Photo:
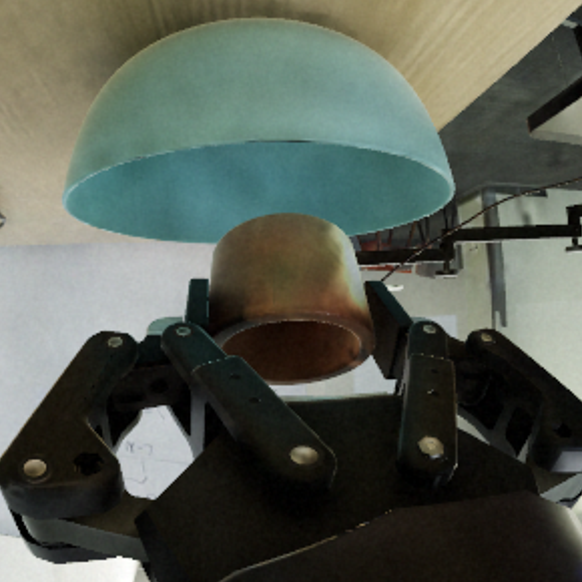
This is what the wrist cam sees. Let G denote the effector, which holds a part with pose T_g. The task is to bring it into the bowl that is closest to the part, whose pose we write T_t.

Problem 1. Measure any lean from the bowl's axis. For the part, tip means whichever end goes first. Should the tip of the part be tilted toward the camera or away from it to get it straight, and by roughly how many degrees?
Toward the camera, 30°

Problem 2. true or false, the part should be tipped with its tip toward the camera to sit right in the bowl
true

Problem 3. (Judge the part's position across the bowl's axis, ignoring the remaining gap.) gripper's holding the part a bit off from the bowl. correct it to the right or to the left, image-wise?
to the left
